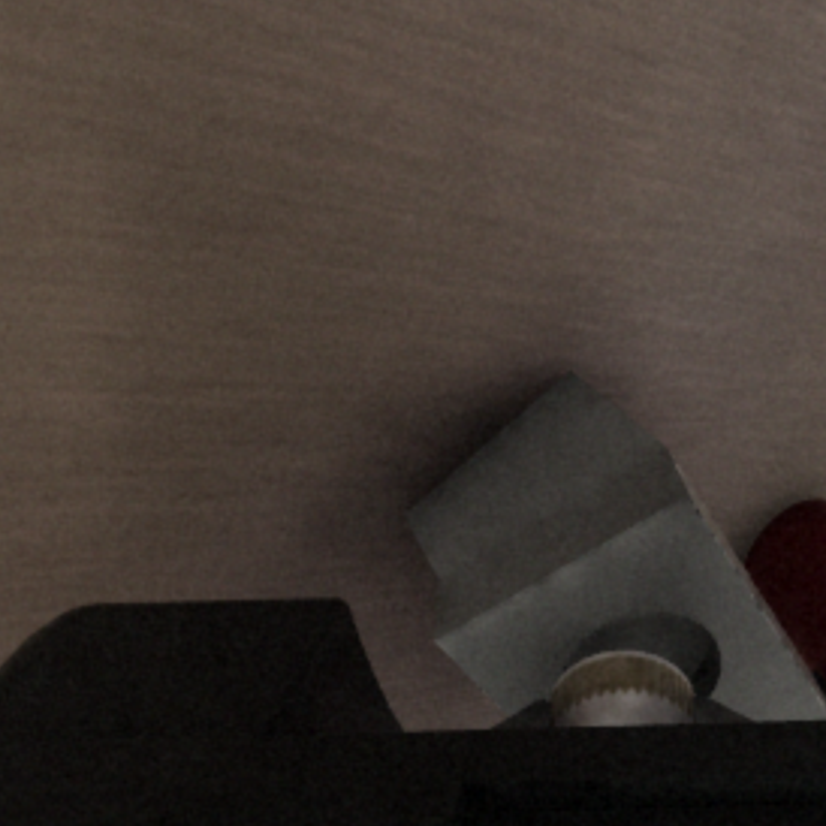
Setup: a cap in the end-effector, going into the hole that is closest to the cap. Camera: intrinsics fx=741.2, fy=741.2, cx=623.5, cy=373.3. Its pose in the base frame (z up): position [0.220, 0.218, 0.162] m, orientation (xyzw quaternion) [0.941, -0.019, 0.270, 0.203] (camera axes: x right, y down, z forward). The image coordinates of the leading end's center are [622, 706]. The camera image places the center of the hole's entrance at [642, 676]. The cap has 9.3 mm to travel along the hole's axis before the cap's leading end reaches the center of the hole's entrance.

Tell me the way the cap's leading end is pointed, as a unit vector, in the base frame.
[0.49, -0.01, -0.87]
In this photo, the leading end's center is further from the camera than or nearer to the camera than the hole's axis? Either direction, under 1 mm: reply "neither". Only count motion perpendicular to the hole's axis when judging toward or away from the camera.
Nearer
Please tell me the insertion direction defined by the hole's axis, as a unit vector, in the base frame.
[0.36, 0.00, -0.93]
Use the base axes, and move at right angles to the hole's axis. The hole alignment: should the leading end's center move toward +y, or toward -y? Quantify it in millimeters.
2 mm -y
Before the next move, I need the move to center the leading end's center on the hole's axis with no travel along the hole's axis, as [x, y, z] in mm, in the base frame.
[5.9, -2.0, 2.3]
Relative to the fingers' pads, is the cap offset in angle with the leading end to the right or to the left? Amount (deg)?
Hard to tell from this view: somewhere between 22 deg left and 11 deg right. I'd look again from closer, or from another side.
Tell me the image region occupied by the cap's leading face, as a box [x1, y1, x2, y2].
[548, 649, 694, 759]
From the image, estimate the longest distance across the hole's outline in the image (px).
164
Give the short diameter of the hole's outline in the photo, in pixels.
119
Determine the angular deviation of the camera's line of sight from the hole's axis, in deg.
47
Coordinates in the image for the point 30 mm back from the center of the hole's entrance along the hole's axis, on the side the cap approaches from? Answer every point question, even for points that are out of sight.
[674, 802]
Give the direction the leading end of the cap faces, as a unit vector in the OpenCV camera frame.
[-0.03, -0.39, 0.92]
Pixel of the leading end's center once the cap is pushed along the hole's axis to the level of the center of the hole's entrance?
[614, 672]
